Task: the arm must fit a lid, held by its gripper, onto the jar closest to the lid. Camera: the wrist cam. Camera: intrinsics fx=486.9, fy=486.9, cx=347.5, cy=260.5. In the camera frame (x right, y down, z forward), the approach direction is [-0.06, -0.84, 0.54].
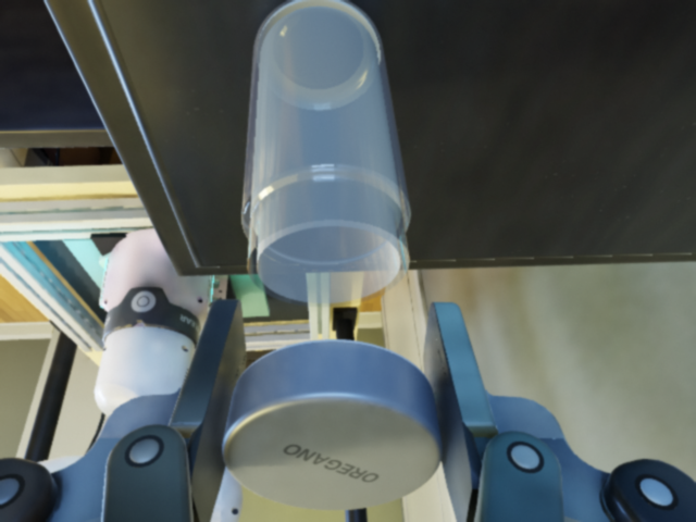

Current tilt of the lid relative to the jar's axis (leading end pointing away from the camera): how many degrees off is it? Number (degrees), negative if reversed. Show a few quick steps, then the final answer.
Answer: If it were straight, the lid would be seen about 73° from end-on
It's seen about 56° from end-on
Its rear end leans 73 - 56 = 17° nearer to the camera, so its leading end points further from the camera
Answer: 17

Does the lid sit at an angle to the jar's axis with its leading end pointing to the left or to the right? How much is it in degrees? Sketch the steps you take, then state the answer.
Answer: Leading end at [333, 404]
10 mm back along its center line: [332, 446]
If it were straight, that would be at [335, 451]
The difference has a component of 2.5 px to the left
At about 4.74 px/mm, that's 2.5 / 4.74 = 0.5 mm
Its rear end leans asin(0.5 / 10) = 3° that way, so its leading end points to the right
Answer: Right, 3 degrees

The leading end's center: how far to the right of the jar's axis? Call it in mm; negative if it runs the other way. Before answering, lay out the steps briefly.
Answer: Leading end at [333, 404], jar at [326, 230]
Gap along the axis ≈ 43.1 mm
Pushed straight on, it lands at [326, 247]
Its miss has a component of 0.8 px to the left
Scale that way ≈ 3.76 px/mm
Offset = 0.8 / 3.76 = 0.2 mm
Answer: -0.2

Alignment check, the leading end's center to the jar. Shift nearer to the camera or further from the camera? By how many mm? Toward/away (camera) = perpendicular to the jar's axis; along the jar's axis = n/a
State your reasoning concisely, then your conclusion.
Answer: Leading end at [333, 404], jar at [326, 230]
Gap along the axis ≈ 43.1 mm
Pushed straight on, it lands at [326, 247]
Its miss has a component of 17.2 px further from the camera
Scale that way ≈ 2.2 px/mm
Offset = 17.2 / 2.2 = 7.8 mm
Answer: Nearer, 7.8 mm

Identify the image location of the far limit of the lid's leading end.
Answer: [334, 456]

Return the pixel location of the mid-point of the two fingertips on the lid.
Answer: [335, 326]

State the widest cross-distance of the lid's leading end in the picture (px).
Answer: 201 px

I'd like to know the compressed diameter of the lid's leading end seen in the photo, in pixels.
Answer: 118 px

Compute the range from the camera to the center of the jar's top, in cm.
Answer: 12.7 cm

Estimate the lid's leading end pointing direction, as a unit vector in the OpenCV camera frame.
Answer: [-0.01, -0.63, 0.77]

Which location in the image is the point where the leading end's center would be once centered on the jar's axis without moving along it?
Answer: [334, 393]

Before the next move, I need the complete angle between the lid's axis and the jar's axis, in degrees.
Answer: 18 degrees
